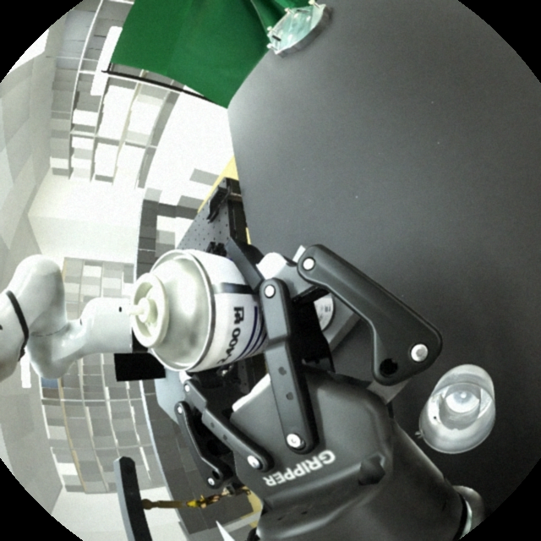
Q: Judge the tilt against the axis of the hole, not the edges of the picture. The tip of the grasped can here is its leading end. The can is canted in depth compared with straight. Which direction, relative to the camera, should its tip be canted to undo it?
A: Toward the camera
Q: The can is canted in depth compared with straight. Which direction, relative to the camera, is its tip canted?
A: Away from the camera
